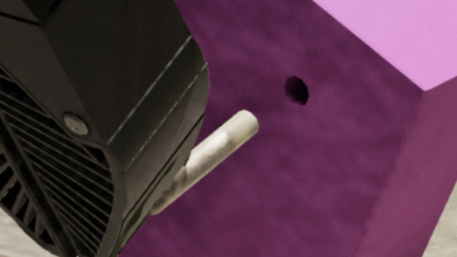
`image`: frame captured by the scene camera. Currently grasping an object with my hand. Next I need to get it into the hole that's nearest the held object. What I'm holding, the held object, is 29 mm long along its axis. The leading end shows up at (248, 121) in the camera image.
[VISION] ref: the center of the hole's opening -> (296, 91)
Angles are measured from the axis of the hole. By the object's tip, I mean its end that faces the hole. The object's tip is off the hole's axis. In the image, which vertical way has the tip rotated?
Up
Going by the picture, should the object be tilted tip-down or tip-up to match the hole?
tip-down
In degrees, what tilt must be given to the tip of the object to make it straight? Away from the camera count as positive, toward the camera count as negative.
+5°
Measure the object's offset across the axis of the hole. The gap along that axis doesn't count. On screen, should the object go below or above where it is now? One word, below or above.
above
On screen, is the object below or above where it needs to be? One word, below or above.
below
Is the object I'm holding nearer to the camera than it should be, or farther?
It's nearer than it should be.
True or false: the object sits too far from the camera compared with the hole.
False
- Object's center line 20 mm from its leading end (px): (179, 177)
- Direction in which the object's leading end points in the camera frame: [0.61, -0.47, 0.63]
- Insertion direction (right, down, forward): [0.65, -0.29, 0.70]
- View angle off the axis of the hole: 45 deg
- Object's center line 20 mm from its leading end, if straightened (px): (175, 156)
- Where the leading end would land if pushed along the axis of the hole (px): (306, 93)
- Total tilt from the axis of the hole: 12 deg
